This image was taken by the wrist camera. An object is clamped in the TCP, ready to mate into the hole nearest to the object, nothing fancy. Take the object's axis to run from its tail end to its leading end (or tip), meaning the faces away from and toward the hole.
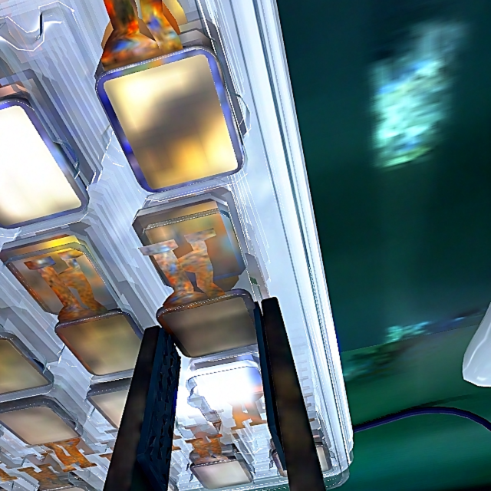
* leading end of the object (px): (214,323)
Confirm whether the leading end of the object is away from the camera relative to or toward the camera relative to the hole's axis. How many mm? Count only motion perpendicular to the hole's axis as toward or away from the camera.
away, 4.9 mm
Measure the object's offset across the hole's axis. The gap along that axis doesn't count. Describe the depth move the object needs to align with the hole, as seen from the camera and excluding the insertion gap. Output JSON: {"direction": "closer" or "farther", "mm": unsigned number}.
{"direction": "closer", "mm": 4.9}
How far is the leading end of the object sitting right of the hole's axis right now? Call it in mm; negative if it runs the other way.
0.1
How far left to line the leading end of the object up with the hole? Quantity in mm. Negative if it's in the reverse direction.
0.1
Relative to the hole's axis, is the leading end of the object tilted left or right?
left
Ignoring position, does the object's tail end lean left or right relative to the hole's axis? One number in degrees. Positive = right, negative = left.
4.7
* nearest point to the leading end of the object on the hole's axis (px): (213,314)
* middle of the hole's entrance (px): (213,297)
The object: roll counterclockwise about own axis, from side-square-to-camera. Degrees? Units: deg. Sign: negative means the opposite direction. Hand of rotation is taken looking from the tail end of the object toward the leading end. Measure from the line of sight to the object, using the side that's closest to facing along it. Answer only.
12.7
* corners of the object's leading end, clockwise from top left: (151,307), (247,284), (267,336), (186,355)
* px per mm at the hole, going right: 2.6
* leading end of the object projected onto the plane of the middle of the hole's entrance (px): (214,306)
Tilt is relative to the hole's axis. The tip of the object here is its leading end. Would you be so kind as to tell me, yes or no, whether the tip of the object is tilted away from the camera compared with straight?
No
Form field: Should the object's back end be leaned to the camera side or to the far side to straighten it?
The back end should be leaned 8.9° to the camera side.
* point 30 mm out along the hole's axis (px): (213,364)
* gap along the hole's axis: 8.5 mm
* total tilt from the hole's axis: 10.1°
